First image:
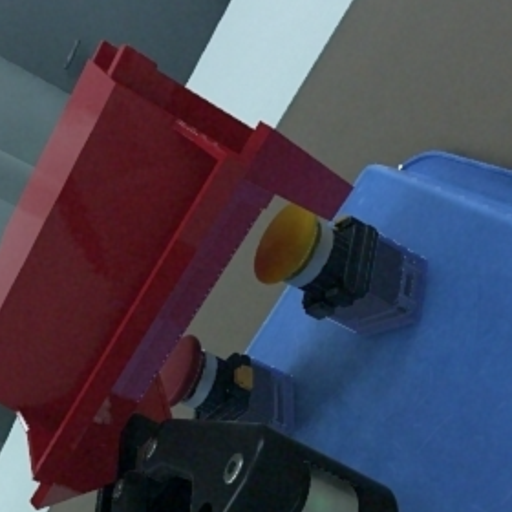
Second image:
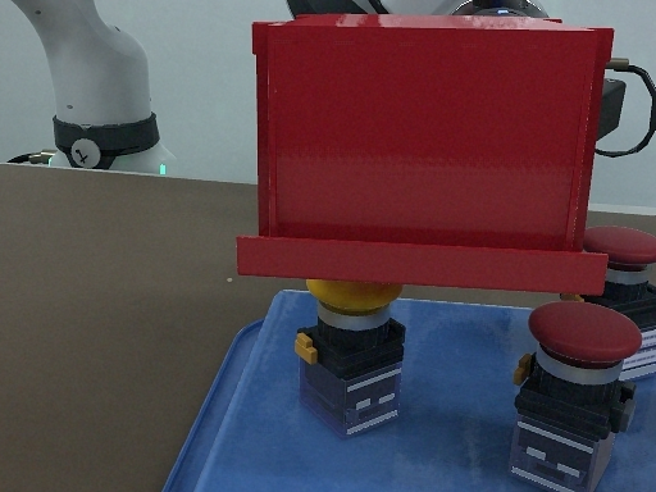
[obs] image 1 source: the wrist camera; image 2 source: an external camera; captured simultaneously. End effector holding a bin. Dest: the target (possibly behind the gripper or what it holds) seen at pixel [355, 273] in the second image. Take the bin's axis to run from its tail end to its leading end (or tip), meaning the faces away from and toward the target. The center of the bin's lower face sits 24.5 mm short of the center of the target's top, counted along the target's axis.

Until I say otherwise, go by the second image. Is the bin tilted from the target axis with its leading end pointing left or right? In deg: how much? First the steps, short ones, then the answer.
Leading end at [416, 218]
50 mm back along its center line: [423, 91]
If it were straight, that would be at [426, 92]
The difference has a component of 3.0 px left
At about 2.7 px/mm, that's 3.0 / 2.7 = 1.1 mm
Its tail end leans asin(1.1 / 50) = 1° that way, so its leading end points right
Final answer: Right, 1 degree

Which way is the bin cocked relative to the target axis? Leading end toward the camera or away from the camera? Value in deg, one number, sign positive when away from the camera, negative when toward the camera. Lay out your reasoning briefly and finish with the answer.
If it were straight, the bin would be seen about 71° from end-on
It's seen about 73° from end-on
Its tail end leans 73 - 71 = 2° away from the camera, so its leading end points toward the camera
Final answer: -2

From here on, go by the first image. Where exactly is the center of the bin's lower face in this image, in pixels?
[202, 261]

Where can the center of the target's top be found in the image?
[276, 238]

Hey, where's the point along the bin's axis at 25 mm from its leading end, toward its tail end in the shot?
[152, 236]

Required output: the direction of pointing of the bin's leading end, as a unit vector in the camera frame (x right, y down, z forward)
[0.86, 0.40, 0.33]

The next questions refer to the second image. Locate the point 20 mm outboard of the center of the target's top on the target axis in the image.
[357, 227]

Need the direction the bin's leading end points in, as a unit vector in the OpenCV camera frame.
[-0.01, 0.95, 0.33]

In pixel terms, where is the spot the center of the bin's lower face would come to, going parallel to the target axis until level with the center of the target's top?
[412, 275]

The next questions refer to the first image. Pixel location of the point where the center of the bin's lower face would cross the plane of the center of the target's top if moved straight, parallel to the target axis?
[250, 285]

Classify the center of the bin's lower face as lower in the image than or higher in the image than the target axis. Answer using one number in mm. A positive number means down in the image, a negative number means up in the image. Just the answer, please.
+23.1

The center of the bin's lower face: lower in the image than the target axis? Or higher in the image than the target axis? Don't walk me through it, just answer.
Lower
